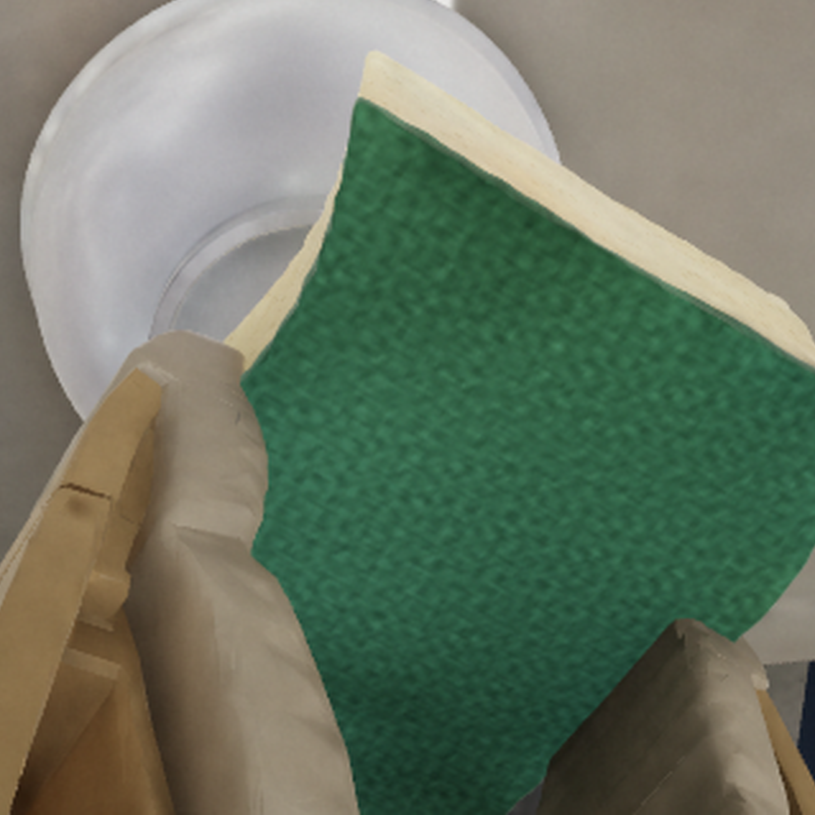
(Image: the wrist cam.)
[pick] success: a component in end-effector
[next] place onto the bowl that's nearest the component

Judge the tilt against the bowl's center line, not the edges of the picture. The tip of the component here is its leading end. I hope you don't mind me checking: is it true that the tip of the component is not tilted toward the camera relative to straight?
No
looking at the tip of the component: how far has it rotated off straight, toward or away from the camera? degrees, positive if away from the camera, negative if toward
-4°
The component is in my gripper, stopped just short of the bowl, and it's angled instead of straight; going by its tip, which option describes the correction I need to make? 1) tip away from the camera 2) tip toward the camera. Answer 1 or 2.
1
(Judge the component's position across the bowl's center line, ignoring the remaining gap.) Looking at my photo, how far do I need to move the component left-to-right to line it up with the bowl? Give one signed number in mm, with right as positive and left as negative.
-11 mm
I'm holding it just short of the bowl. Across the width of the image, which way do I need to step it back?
To the left.
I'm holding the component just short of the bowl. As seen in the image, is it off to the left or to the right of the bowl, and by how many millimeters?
To the right, 11 mm
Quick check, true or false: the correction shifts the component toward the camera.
True
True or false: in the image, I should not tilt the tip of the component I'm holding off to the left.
False
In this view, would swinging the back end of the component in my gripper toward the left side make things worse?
Yes
